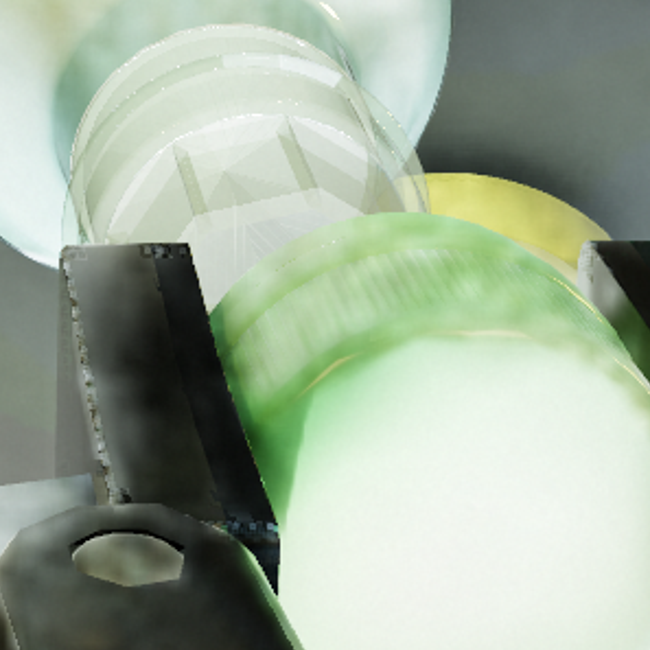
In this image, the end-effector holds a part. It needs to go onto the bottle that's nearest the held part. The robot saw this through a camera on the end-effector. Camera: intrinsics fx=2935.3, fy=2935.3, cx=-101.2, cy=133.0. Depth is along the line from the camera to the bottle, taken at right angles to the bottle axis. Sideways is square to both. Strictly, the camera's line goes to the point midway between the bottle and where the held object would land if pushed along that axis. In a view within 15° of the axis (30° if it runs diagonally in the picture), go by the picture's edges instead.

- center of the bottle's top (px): (285, 337)
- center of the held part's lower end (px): (391, 421)
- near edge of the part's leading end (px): (315, 226)
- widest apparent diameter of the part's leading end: 442 px
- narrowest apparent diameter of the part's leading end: 405 px
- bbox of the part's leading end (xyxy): [171, 210, 609, 623]
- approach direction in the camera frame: [-0.02, -0.33, 0.94]
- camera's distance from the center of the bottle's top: 19.1 cm
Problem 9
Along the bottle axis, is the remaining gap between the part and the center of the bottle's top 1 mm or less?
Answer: no
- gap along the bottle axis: 21.9 mm
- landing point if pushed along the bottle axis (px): (329, 275)
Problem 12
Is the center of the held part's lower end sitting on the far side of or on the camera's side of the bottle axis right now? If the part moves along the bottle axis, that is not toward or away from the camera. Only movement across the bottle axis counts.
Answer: camera's side
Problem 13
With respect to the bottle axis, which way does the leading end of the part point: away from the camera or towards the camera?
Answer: away
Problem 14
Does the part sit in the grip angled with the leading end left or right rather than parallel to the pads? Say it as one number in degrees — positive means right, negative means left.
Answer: -1
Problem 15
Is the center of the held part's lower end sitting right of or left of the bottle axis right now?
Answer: right
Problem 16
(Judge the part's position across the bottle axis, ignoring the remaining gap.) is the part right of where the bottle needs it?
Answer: yes
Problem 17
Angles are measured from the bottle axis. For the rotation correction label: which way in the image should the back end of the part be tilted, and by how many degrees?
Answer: Left, 2°
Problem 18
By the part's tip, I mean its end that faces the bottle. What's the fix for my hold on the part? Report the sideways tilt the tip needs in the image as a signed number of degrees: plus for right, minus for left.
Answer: 2°
